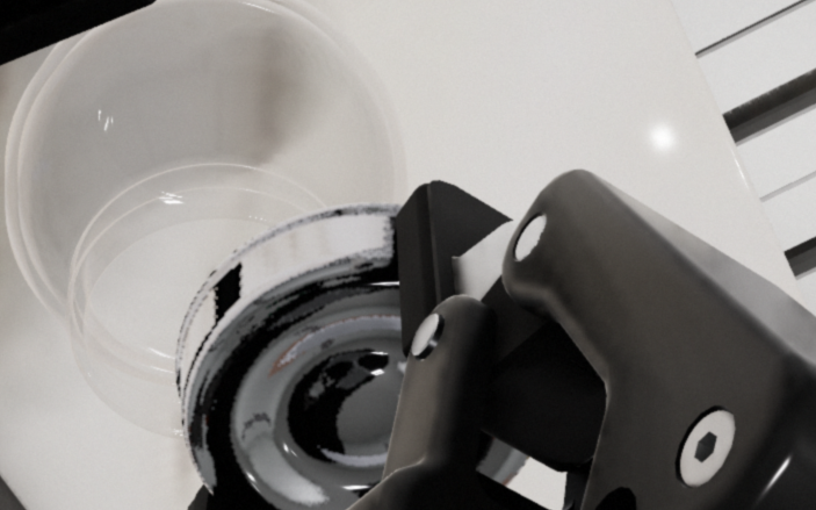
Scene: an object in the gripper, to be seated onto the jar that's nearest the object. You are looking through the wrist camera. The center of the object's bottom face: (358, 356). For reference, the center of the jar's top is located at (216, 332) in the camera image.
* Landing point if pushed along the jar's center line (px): (340, 257)

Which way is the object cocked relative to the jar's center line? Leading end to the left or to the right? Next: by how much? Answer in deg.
Left, 1°
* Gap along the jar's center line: 26 mm
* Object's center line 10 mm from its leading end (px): (367, 399)

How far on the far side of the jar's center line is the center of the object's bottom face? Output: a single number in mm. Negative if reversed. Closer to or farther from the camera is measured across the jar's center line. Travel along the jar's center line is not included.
-12

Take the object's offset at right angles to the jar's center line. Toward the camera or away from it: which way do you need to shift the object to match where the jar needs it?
Away
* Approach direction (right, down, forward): [-0.13, -0.49, 0.86]
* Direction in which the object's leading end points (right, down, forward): [-0.14, -0.48, 0.87]
